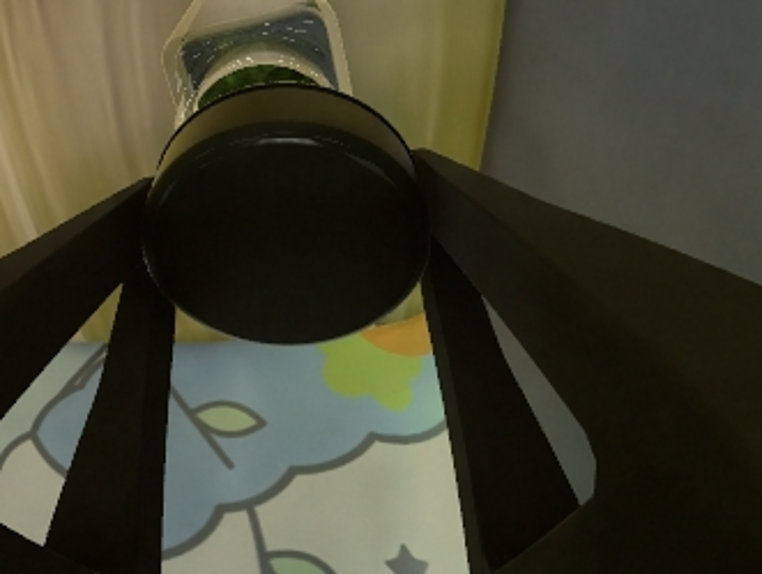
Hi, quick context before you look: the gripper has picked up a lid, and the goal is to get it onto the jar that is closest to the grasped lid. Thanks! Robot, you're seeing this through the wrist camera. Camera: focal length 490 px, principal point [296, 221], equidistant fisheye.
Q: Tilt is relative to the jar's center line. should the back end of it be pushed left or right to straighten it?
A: right

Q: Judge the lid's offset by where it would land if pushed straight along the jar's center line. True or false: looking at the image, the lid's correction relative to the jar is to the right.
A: False

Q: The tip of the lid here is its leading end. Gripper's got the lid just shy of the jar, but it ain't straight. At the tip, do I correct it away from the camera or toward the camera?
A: Away

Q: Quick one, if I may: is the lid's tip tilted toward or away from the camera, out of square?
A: Toward
